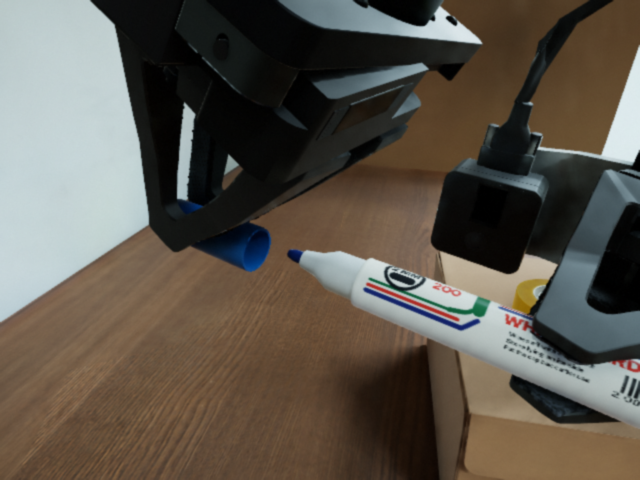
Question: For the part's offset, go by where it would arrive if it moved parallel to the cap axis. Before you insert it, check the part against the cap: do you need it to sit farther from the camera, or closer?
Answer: Closer

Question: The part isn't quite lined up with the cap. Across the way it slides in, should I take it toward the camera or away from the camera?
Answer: toward

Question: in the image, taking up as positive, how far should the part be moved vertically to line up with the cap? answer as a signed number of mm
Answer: -3.0 mm
